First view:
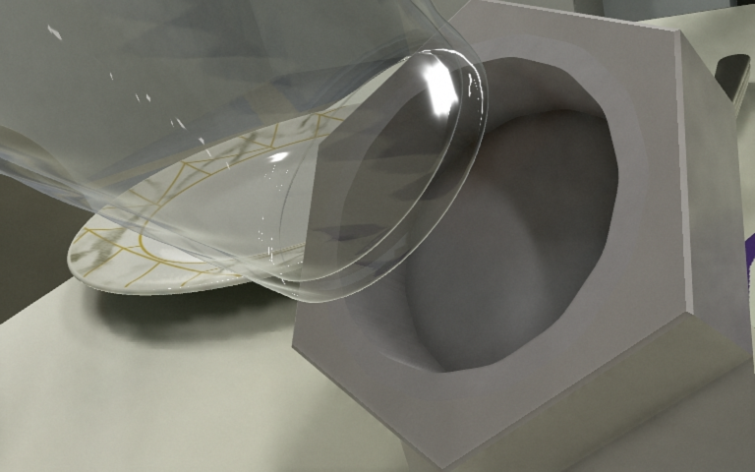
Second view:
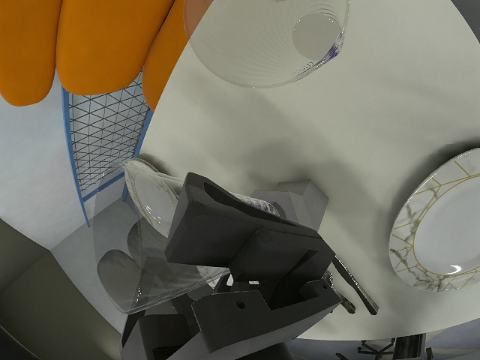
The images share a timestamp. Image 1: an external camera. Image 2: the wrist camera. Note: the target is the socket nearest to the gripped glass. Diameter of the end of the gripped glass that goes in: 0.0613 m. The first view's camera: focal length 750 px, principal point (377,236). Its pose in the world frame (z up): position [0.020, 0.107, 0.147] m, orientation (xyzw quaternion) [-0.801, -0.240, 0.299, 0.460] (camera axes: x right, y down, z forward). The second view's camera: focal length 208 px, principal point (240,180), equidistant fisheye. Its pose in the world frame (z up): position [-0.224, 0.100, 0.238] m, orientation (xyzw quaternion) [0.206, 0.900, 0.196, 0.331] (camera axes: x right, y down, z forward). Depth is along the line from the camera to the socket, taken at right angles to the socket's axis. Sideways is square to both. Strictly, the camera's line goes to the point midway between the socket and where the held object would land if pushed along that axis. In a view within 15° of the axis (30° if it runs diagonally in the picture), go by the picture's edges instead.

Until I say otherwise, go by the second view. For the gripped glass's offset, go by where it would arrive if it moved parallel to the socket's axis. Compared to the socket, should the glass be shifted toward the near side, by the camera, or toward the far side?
Toward the far side, 8 mm.

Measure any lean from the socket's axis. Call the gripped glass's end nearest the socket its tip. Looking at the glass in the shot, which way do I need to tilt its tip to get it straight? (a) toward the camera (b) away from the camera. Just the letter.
a

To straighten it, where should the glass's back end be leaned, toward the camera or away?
It should be leaned away from the camera.
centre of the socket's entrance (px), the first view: (458,207)
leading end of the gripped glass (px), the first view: (369,166)
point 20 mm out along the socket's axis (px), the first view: (396,169)
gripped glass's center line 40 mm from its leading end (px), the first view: (195,37)
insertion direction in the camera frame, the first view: [0.64, 0.32, 0.70]
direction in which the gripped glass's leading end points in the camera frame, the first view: [0.69, 0.46, 0.56]
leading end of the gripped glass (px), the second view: (257,227)
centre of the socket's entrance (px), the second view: (263,228)
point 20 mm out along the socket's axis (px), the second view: (251,227)
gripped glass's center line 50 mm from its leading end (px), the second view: (226,231)
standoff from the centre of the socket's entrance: 0.019 m
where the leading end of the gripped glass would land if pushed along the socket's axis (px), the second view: (269,228)
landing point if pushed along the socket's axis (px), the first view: (429,202)
